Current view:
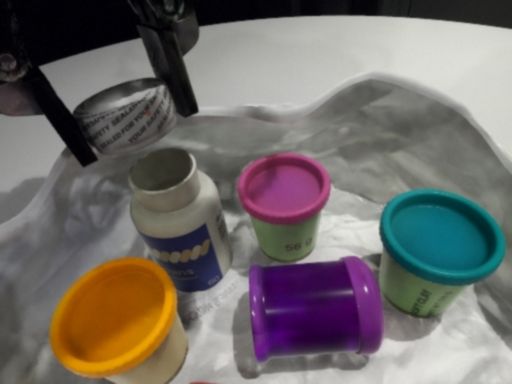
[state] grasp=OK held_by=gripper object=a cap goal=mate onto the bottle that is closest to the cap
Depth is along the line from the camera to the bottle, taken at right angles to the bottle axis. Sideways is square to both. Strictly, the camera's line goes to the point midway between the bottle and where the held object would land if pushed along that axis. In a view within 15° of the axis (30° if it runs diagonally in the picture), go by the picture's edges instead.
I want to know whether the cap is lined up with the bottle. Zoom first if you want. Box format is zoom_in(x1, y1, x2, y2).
zoom_in(60, 50, 250, 240)
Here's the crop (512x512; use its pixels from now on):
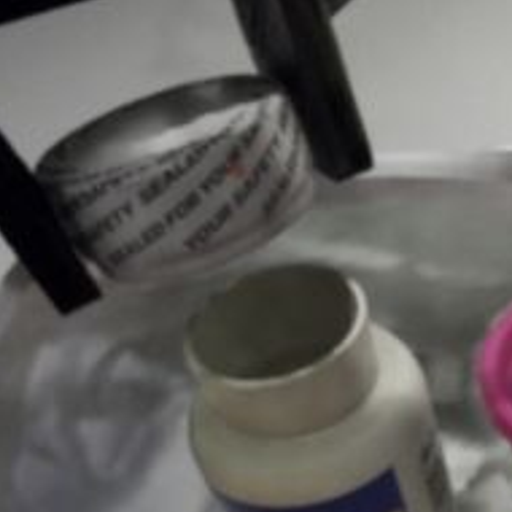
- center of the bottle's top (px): [274, 319]
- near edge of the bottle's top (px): [298, 375]
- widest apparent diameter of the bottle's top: 190 px
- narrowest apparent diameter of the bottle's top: 112 px
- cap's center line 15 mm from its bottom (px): [166, 138]
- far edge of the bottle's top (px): [253, 271]
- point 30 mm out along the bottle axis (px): [215, 173]
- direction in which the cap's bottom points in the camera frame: [0.22, 0.77, 0.60]
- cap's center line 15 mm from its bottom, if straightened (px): [174, 141]
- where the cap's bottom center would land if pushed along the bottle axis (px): [245, 311]
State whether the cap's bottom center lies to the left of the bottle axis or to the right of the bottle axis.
left
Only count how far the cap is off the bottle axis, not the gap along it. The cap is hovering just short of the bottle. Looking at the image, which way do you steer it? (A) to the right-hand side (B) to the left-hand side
A
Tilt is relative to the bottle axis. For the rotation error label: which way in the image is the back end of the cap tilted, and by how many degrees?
Left, 3°
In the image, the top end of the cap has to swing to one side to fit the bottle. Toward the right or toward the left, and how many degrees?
Toward the right, 3°
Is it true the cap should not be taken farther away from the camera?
Yes
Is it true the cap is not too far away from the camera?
No
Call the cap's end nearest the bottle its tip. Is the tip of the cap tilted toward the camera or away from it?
toward
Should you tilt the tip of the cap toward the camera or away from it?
away
